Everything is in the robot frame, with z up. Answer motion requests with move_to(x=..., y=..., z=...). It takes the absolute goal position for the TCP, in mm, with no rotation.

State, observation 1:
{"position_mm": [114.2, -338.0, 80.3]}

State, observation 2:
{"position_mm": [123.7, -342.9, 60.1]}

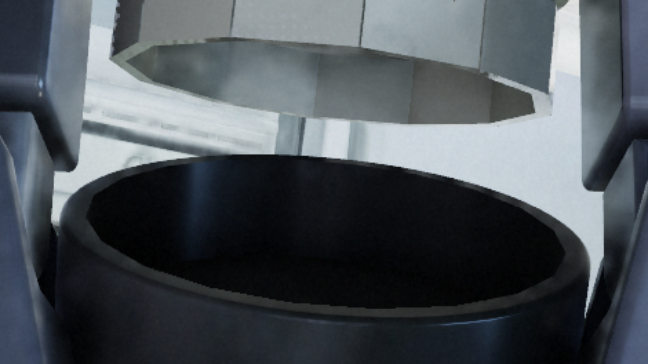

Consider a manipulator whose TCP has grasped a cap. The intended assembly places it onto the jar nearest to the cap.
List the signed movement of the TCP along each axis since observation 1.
[9.5, -4.9, -20.2]
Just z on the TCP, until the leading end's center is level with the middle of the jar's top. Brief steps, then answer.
Now at [123.7, -342.9, 60.1]
Move by [0.0, 0.0, -12.0]
x: 123.7 + 0.0 = 123.7
y: -342.9 + 0.0 = -342.9
z: 60.1 - 12.0 = 48.1
So: move_to(x=123.7, y=-342.9, z=48.1)
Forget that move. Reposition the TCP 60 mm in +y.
move_to(x=123.7, y=-282.9, z=60.1)
